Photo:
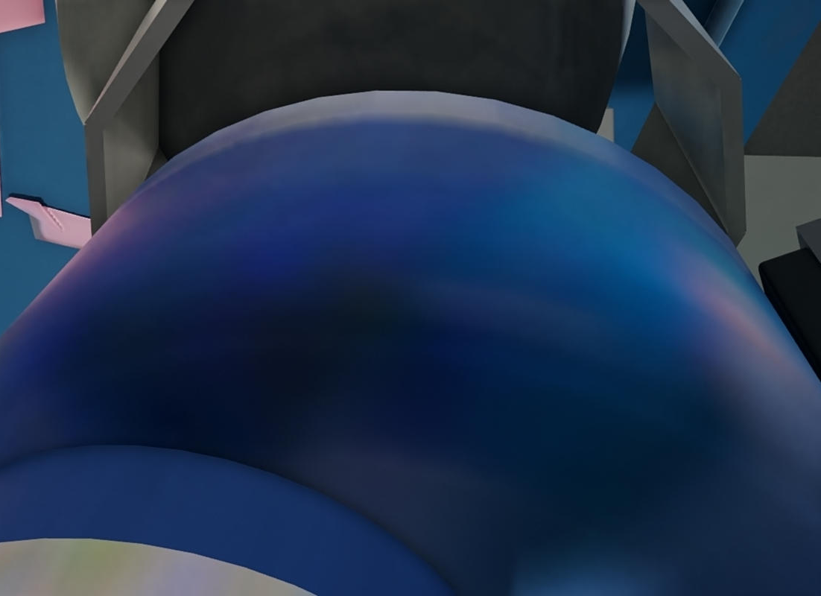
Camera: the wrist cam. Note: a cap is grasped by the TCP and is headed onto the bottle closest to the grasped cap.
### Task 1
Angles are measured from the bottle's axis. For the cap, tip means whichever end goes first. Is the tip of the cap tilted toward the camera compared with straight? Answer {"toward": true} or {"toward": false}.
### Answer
{"toward": false}

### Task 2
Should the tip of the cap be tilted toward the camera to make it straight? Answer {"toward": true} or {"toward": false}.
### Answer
{"toward": true}

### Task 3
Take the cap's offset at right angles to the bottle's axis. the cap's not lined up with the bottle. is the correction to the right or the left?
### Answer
to the right

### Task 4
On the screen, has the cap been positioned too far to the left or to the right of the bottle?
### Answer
It has been positioned too far to the left.

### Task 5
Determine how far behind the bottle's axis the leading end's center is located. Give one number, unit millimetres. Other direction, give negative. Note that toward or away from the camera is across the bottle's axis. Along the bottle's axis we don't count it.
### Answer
13.3

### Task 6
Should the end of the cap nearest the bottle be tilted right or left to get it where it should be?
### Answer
left

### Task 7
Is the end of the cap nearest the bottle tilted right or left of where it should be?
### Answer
right

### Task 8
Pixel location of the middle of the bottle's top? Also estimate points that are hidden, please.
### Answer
(406, 250)

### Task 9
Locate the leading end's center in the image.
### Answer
(402, 427)

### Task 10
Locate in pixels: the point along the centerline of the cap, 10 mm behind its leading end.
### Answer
(392, 517)

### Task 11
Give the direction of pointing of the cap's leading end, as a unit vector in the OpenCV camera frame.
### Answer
[0.14, -0.55, 0.82]

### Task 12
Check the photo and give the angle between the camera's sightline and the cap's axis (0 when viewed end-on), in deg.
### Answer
43°

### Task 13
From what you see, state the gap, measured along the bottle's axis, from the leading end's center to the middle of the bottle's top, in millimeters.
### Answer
8.2 mm

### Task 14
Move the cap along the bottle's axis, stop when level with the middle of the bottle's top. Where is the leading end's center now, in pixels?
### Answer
(400, 359)

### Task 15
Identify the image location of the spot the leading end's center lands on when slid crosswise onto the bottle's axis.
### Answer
(408, 317)

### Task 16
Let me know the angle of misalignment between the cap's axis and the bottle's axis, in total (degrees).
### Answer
10°
